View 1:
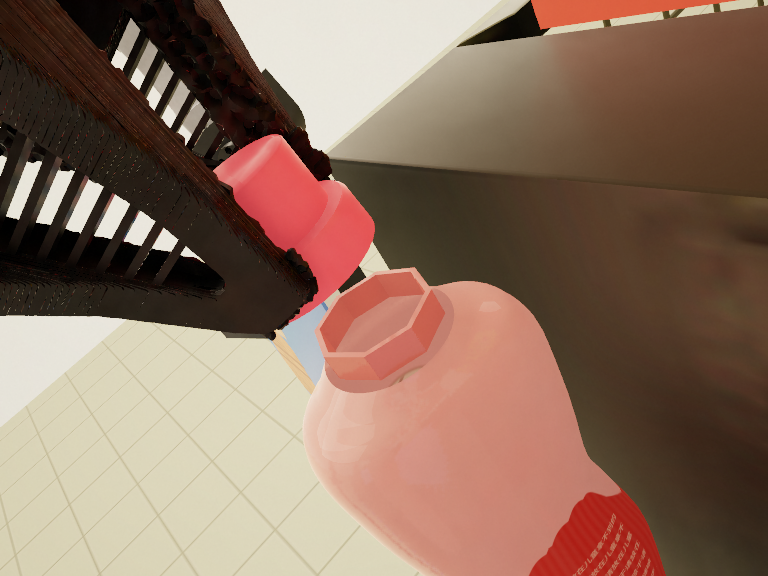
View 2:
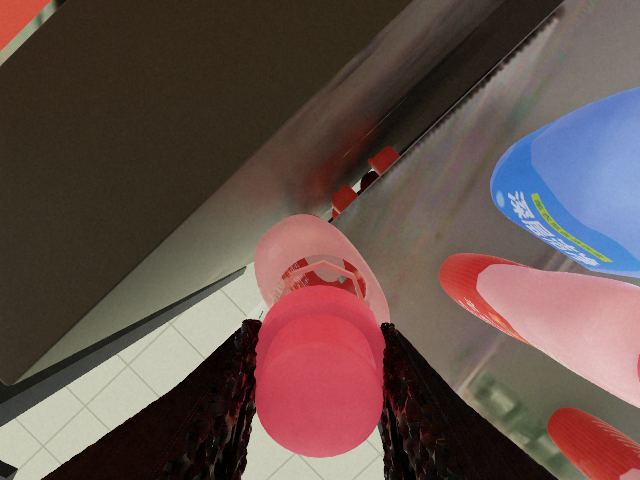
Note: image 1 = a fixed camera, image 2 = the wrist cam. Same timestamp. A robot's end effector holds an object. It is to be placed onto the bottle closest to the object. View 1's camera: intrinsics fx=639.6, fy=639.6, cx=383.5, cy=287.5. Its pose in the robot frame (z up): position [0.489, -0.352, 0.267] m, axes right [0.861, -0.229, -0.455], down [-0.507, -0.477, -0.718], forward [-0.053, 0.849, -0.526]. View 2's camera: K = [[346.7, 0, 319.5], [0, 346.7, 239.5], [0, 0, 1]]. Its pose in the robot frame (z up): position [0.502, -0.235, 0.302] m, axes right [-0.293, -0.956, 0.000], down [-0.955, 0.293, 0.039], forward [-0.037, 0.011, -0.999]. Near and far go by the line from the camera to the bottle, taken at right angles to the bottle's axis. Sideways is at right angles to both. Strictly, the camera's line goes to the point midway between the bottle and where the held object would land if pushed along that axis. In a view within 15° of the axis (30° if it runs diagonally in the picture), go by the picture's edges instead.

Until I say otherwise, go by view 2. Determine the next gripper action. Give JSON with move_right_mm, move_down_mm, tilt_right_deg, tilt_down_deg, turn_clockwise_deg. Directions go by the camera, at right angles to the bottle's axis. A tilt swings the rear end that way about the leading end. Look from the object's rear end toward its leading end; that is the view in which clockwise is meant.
{"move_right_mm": 0.6, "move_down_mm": -7.5, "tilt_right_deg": 1, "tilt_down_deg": -7, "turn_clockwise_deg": 0}
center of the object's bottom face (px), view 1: (307, 268)
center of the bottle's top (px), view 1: (370, 310)
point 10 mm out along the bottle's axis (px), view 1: (349, 278)
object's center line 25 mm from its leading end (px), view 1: (231, 183)
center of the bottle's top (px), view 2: (321, 307)
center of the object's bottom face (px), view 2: (320, 345)
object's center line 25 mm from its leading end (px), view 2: (319, 397)
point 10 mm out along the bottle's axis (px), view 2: (322, 314)
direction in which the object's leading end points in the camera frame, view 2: [0.01, -0.15, 0.99]
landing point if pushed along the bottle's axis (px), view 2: (320, 329)
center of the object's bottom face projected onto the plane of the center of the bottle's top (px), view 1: (343, 319)
